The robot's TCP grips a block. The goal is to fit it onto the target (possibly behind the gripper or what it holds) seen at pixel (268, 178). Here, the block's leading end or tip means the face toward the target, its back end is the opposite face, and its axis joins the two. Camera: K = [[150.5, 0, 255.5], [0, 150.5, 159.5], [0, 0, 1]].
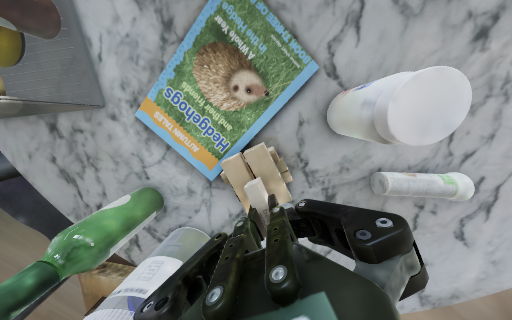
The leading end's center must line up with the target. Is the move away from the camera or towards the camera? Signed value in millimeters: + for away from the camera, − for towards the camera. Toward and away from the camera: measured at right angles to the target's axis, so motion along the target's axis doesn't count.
-31
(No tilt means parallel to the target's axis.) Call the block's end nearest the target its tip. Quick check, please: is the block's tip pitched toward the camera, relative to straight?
No
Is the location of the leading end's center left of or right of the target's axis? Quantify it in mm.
1 mm left
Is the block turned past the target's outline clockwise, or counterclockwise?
clockwise
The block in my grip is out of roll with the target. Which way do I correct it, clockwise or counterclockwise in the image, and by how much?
Counterclockwise, by 2°.
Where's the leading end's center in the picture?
(267, 210)
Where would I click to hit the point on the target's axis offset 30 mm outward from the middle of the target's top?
(268, 190)
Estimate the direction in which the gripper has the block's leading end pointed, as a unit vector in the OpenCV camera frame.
[0.12, -0.05, 0.99]
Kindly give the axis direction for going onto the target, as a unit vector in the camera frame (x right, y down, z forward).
[0.07, -0.27, 0.96]
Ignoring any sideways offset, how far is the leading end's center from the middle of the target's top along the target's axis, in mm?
Unclear from this far: roughly 12 to 30 mm. A closer look would help.
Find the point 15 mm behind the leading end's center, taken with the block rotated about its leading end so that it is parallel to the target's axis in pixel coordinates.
(267, 219)
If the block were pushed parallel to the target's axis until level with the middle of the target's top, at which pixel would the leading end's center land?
(267, 202)
